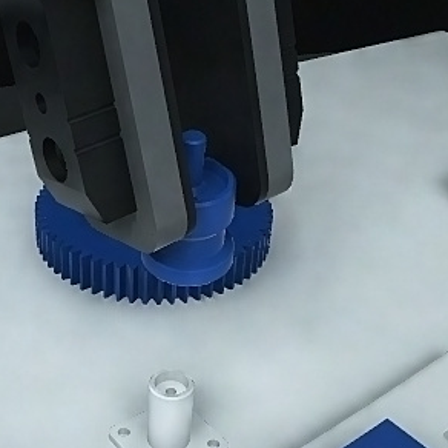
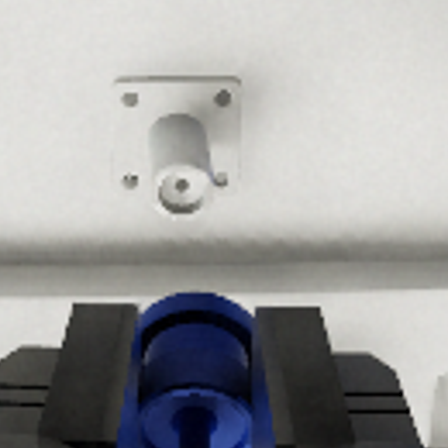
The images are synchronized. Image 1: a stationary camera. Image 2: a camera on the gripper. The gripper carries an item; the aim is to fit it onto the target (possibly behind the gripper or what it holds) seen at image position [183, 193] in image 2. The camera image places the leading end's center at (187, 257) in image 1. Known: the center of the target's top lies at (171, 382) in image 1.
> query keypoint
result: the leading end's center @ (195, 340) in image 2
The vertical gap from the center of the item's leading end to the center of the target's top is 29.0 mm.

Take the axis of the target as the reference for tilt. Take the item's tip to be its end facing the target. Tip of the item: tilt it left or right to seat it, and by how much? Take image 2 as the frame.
Left by 5.0°
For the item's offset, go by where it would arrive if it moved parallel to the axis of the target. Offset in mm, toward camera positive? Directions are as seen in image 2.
-2.5 mm
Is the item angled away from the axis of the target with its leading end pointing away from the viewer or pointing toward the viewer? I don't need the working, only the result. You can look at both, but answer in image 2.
Toward
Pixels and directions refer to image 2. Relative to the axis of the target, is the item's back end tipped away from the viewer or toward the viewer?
Away
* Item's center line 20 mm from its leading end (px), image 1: (192, 150)
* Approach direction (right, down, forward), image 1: [-0.04, 0.86, 0.51]
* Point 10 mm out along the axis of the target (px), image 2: (188, 233)
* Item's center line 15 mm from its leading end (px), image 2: (194, 432)
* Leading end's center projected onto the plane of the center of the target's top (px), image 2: (180, 210)
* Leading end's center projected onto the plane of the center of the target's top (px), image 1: (178, 391)
